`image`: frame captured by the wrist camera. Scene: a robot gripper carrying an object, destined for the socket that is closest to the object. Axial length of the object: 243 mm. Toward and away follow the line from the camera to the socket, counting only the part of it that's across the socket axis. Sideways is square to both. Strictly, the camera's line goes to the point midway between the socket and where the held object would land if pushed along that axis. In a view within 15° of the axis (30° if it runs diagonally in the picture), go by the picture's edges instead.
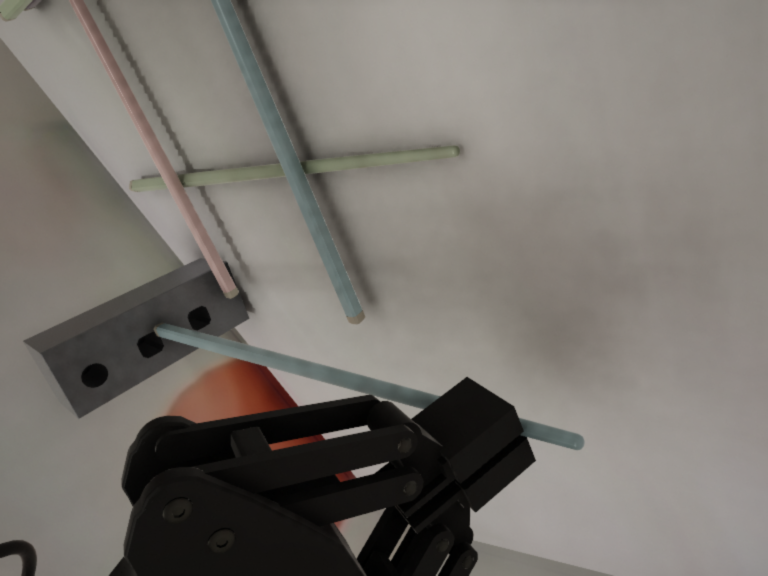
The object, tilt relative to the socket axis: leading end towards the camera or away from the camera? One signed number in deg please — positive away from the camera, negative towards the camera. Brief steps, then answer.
If it were straight, the object would be seen about 25° from end-on
It's seen about 21° from end-on
Its rear end leans 25 - 21 = 4° towards the camera, so its leading end points away from the camera
So: 4

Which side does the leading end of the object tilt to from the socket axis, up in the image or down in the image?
down

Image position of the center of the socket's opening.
(150, 344)

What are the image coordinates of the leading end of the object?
(160, 329)

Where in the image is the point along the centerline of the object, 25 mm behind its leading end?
(178, 334)

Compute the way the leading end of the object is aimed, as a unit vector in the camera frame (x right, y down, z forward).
[-0.69, -0.04, 0.72]

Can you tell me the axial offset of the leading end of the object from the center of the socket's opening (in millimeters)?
1.0

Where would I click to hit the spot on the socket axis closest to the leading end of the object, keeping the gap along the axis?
(151, 345)

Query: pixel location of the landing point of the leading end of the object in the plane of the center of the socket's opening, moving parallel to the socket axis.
(159, 329)
